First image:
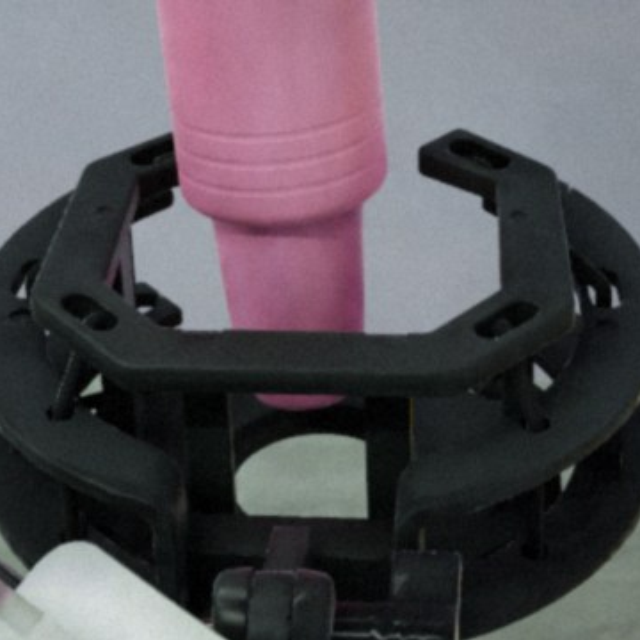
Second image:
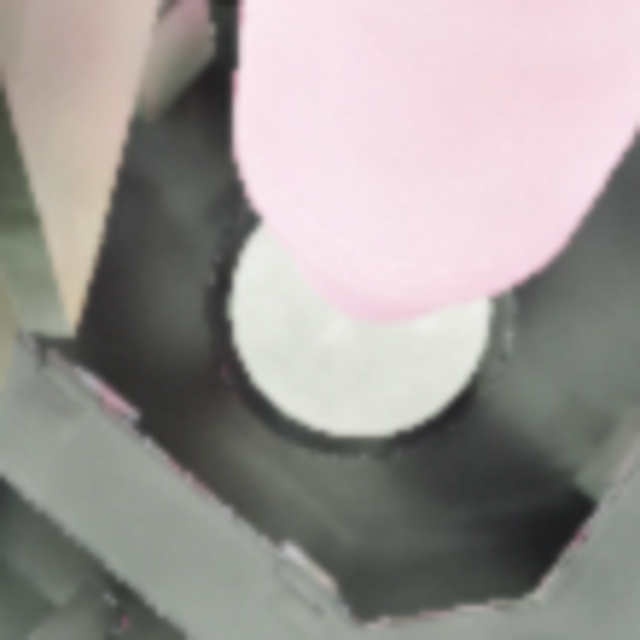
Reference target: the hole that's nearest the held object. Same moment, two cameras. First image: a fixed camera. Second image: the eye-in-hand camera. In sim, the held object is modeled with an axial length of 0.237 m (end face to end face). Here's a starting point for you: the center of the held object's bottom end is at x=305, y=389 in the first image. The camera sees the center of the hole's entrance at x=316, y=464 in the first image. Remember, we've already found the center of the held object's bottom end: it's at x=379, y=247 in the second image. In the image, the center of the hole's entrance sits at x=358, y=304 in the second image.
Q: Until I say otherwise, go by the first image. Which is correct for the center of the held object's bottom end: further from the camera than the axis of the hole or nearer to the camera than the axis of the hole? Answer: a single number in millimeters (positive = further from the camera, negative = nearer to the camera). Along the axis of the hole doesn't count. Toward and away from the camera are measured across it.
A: 4.9
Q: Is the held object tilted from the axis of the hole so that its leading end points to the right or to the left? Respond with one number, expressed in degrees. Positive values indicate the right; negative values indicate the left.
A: 4
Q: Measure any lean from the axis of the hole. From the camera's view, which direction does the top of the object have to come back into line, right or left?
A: Right
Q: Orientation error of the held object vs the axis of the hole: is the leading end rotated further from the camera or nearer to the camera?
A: nearer
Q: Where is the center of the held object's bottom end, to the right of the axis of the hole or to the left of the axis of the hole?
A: left
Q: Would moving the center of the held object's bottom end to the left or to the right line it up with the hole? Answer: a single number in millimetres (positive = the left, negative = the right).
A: -1.5
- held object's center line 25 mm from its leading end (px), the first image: x=290, y=245
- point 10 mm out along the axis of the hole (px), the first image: x=315, y=413
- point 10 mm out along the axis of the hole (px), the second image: x=363, y=296
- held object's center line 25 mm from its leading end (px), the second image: x=405, y=170
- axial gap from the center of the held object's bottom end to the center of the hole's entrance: 11.2 mm
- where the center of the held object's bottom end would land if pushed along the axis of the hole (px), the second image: x=373, y=258
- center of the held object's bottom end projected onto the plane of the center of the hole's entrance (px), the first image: x=306, y=446
